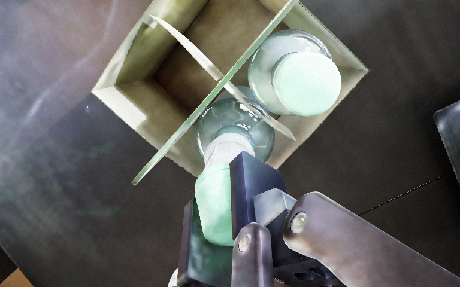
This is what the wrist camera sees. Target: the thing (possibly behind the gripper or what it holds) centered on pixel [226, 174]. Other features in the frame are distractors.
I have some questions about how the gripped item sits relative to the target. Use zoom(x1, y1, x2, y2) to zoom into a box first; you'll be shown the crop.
zoom(170, 150, 270, 250)
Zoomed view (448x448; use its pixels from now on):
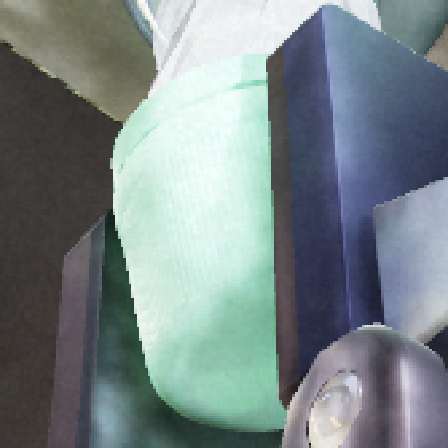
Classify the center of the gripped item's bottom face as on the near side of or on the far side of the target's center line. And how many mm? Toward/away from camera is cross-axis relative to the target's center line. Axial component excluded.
far side, 0.3 mm
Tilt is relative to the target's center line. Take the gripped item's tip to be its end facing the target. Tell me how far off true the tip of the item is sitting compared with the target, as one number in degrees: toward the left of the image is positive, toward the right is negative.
21°
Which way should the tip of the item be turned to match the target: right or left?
Right
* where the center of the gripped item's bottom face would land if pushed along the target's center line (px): (252, 113)
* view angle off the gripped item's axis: 51°
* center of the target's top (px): (252, 110)
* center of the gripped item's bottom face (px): (245, 145)
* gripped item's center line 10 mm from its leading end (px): (268, 231)
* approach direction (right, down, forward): [0.07, -0.26, 0.96]
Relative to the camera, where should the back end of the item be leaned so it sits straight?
Toward the camera
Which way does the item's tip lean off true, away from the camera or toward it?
Toward
